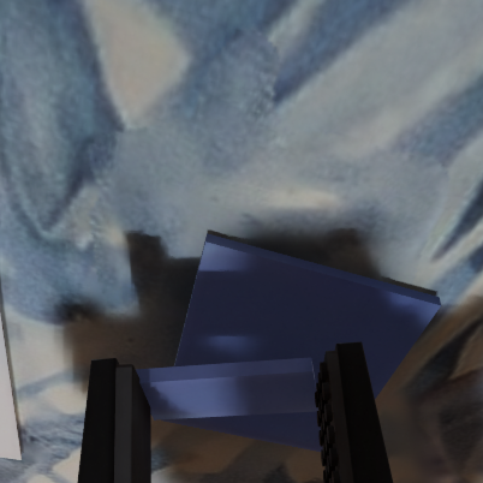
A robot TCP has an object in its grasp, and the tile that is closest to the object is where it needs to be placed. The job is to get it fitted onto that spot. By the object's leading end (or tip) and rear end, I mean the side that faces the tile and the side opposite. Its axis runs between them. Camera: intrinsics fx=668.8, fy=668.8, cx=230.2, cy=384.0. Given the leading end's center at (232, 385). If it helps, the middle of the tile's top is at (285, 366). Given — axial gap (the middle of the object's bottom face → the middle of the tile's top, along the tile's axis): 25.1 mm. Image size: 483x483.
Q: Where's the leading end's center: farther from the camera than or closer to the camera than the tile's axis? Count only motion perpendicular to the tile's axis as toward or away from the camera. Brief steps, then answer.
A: Leading end at (232, 385), tile at (285, 366)
Gap along the axis ≈ 25.1 mm
Pushed straight on, it lands at (238, 303)
Its miss has a component of 60.9 px closer to the camera
Scale that way ≈ 2.99 px/mm
Offset = 60.9 / 2.99 = 20.4 mm
=> closer
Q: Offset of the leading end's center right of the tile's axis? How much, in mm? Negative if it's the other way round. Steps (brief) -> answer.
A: Leading end at (232, 385), tile at (285, 366)
Gap along the axis ≈ 25.1 mm
Pushed straight on, it lands at (238, 303)
Its miss has a component of 49.3 px left
Scale that way ≈ 4.15 px/mm
Offset = 49.3 / 4.15 = 11.9 mm
=> -11.9
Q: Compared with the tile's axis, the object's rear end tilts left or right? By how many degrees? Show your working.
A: Leading end at (232, 385)
10 mm back along its center line: (234, 430)
If it were straight, that would be at (229, 423)
The difference has a component of 5.2 px right
At about 5.07 px/mm, that's 5.2 / 5.07 = 1.0 mm
Its rear end leans asin(1.0 / 10) = 6° that way, so its leading end points left
=> 6 degrees right
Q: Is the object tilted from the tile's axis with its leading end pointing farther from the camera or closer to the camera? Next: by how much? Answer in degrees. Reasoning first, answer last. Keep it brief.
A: If it were straight, the object would be seen about 48° from end-on
It's seen about 66° from end-on
Its rear end leans 66 - 48 = 18° farther from the camera, so its leading end points closer to the camera
=> 18 degrees closer
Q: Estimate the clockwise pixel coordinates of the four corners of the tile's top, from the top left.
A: (205, 241), (445, 298), (343, 457), (158, 420)
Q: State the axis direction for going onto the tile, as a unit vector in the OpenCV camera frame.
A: [0.06, -0.74, 0.67]
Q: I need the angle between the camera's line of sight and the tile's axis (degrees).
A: 47
